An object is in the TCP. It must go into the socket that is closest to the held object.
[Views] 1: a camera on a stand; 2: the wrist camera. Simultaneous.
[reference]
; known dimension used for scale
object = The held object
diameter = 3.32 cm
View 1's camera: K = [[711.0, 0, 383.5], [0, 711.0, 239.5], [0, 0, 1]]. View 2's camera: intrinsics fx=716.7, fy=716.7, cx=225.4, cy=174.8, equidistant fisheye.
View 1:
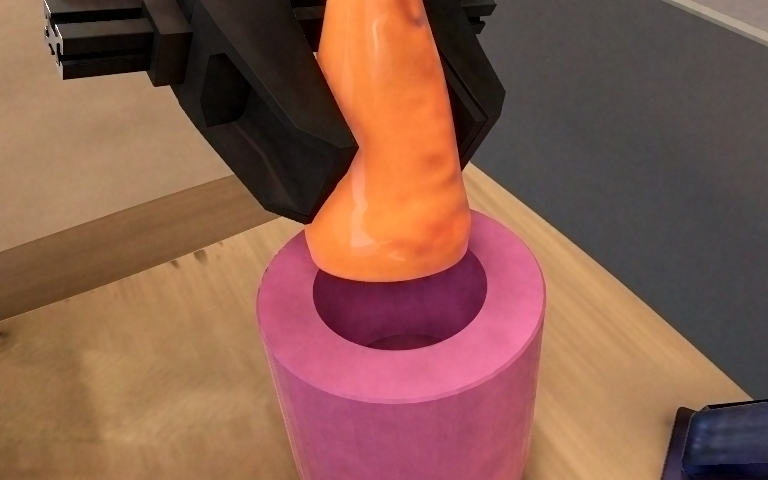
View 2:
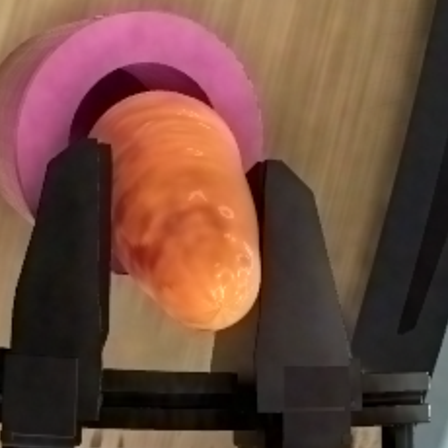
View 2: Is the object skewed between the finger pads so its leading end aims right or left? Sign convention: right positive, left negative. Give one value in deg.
-1
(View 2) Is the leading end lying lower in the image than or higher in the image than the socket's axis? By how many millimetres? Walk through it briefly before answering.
Leading end at (155, 160), socket at (147, 144)
Gap along the axis ≈ 5.9 mm
Pushed straight in, it lands at (145, 157)
Its miss has a component of 13.6 px down in the image
Scale that way ≈ 4.56 px/mm
Offset = 13.6 / 4.56 = 3.0 mm
Answer: 3.0 mm lower
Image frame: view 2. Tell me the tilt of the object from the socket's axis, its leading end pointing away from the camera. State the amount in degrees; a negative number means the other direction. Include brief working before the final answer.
Leading end at (155, 160)
50 mm back along its center line: (207, 277)
If it were straight, that would be at (282, 198)
The difference has a component of 42.1 px towards the camera
At about 5.67 px/mm, that's 42.1 / 5.67 = 7.4 mm
Its back end leans asin(7.4 / 50) = 9° that way, so its leading end points away from the camera
Answer: 9
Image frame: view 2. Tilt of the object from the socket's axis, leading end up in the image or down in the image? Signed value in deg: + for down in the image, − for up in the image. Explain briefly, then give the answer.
Leading end at (155, 160)
50 mm back along its center line: (207, 277)
If it were straight, that would be at (282, 198)
The difference has a component of 96.0 px down in the image
At about 6.65 px/mm, that's 96.0 / 6.65 = 14.4 mm
Its back end leans asin(14.4 / 50) = 17° that way, so its leading end points up in the image
Answer: -17
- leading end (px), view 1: (389, 254)
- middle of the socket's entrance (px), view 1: (399, 283)
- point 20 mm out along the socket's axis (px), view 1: (393, 206)
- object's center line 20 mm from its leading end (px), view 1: (383, 159)
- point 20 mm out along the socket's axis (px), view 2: (185, 153)
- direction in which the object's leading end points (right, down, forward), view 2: [-0.24, -0.37, 0.90]
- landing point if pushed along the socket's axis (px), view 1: (391, 275)
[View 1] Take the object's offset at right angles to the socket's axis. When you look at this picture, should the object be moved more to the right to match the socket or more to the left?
right
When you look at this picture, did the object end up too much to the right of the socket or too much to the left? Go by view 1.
left
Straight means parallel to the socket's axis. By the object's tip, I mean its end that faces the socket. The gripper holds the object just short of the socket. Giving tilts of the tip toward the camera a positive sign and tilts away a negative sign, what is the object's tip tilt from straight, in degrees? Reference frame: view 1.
+19°
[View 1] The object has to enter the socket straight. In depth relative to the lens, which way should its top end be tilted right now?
Toward the lens
